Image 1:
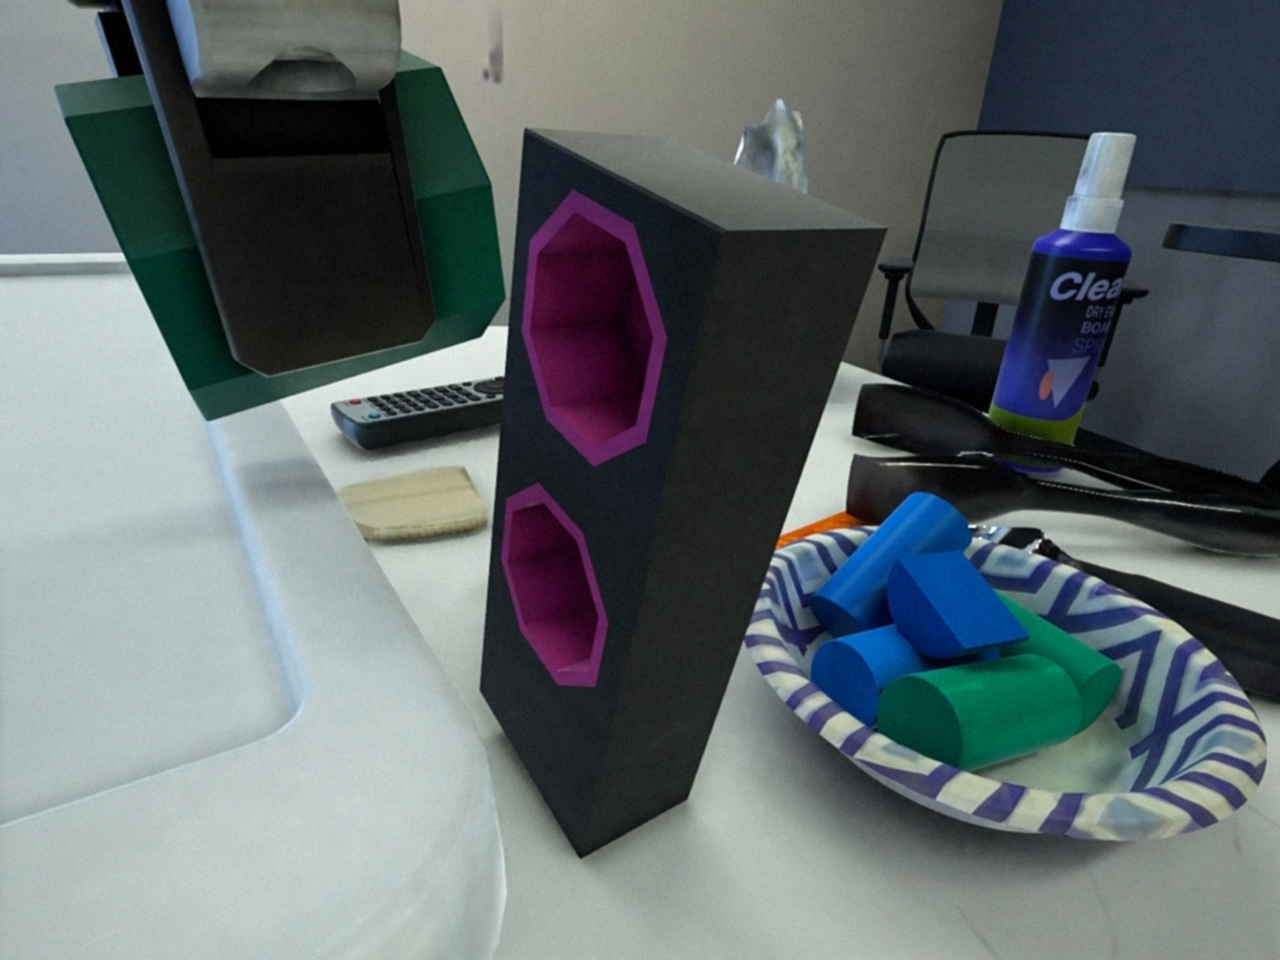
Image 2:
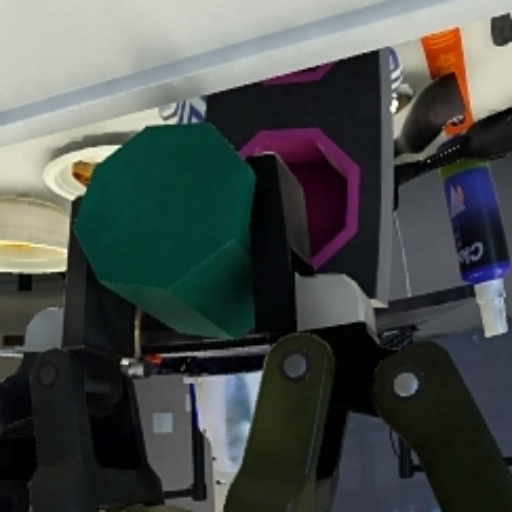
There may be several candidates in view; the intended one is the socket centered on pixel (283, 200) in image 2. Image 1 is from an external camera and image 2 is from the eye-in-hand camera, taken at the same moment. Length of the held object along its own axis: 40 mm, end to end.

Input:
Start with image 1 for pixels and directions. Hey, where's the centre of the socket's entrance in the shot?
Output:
(583, 334)

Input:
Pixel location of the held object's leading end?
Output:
(443, 200)

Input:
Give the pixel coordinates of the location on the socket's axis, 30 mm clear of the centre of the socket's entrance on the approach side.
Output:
(431, 350)

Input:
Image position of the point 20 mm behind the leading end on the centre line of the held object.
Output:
(301, 231)

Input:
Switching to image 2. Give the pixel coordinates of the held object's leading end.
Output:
(223, 268)

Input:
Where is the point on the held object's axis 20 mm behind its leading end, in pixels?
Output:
(193, 238)

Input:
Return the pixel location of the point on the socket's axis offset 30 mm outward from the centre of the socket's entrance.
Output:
(252, 173)

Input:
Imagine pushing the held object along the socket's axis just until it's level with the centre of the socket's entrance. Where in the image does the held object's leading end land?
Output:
(260, 282)

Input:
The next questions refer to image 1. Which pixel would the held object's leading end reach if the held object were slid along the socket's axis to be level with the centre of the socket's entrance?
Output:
(618, 202)

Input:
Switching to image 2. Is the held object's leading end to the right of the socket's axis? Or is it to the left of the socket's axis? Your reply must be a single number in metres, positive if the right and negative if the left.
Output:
-0.0095

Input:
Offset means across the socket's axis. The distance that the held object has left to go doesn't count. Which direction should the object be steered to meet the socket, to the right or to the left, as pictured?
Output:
It should be steered to the right.

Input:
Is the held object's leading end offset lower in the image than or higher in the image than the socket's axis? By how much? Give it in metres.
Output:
0.0247 m lower

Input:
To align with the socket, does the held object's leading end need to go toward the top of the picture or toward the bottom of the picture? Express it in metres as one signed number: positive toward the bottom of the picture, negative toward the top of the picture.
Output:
-0.0247

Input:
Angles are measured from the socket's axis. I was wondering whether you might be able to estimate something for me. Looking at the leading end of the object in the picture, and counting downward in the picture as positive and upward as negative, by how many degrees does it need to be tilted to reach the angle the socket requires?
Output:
-12°

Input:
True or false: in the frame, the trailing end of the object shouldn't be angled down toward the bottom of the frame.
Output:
False
